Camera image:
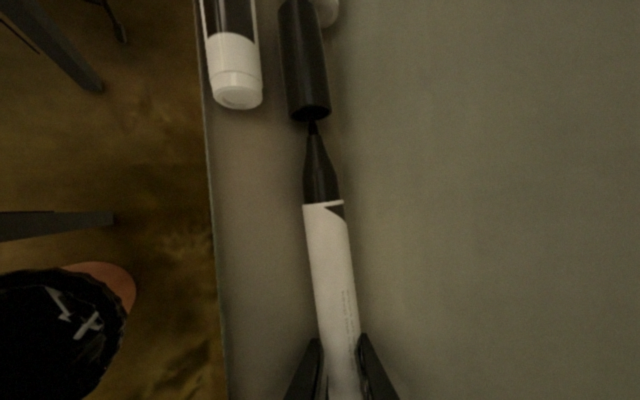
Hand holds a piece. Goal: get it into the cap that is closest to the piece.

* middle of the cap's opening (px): (310, 114)
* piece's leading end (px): (311, 119)
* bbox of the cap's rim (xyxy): [291, 106, 329, 121]
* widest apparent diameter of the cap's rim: 38 px
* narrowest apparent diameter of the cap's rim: 15 px
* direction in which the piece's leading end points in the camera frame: [-0.13, -0.99, -0.02]
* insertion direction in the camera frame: [-0.13, -0.99, -0.04]
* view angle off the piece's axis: 69°
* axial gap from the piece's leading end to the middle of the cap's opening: 1 mm
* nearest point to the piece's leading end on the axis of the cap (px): (310, 116)
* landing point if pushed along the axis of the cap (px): (311, 117)
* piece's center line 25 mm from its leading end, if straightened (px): (319, 179)
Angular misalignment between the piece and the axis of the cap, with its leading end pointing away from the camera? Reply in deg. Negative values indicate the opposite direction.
1
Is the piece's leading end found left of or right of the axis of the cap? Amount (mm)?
0 mm
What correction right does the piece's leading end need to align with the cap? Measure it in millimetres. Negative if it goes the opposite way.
0
